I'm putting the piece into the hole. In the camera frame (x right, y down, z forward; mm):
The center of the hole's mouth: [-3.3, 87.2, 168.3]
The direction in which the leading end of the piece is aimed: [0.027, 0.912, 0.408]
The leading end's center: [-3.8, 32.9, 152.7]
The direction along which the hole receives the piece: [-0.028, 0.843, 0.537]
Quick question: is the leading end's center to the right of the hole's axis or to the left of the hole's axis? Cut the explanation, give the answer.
Left
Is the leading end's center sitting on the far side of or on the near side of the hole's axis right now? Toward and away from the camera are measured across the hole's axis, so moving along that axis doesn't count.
Far side
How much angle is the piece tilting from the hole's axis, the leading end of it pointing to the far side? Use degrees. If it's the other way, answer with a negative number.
-8
